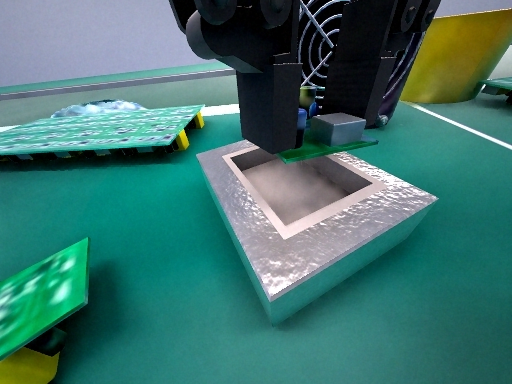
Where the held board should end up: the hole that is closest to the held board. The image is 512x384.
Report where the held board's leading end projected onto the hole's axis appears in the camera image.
[291, 138]
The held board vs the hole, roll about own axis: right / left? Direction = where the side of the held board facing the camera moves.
Left
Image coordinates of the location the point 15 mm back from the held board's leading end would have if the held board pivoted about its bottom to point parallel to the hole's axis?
[298, 91]
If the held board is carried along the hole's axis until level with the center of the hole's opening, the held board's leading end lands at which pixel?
[294, 161]
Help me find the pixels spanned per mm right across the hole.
2.3
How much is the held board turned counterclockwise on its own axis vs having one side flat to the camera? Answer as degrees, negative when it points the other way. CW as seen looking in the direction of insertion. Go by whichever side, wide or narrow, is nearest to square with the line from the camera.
33
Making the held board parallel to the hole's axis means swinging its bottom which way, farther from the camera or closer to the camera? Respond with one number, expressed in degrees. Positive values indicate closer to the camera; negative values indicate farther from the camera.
-5
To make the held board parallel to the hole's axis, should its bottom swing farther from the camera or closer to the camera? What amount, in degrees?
Farther, 5°
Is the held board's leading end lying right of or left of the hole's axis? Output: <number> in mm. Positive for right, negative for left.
2
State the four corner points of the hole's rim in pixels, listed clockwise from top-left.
[229, 157], [292, 137], [373, 183], [285, 226]
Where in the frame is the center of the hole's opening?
[290, 168]
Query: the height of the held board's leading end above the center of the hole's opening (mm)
14 mm
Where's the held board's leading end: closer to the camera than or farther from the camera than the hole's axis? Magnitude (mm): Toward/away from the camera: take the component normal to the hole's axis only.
Farther, 6 mm
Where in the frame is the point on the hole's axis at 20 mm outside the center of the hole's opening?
[292, 124]
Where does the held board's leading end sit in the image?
[296, 131]
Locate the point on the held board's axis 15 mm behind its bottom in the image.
[300, 91]
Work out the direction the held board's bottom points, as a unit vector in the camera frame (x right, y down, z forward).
[0.03, 0.80, 0.60]
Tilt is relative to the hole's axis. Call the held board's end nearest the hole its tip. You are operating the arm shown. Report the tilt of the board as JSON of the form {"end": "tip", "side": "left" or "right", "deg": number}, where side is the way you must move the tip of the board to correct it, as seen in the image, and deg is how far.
{"end": "tip", "side": "right", "deg": 3}
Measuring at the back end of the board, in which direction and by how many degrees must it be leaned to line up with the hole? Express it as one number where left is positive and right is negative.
+3°
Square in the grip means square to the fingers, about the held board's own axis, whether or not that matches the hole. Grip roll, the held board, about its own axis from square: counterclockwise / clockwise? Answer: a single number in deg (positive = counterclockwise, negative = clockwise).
-10
